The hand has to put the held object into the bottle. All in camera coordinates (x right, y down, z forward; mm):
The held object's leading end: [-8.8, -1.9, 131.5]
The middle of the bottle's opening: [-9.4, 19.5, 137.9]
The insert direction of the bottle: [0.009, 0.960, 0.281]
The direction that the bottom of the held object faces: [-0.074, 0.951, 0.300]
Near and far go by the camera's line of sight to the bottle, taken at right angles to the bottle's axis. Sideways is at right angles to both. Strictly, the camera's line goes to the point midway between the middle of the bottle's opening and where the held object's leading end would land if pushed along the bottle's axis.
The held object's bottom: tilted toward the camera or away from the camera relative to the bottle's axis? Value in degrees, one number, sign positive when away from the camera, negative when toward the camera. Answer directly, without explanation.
+2
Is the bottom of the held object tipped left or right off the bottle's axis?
left
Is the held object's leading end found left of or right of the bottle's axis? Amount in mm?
right, 0.7 mm
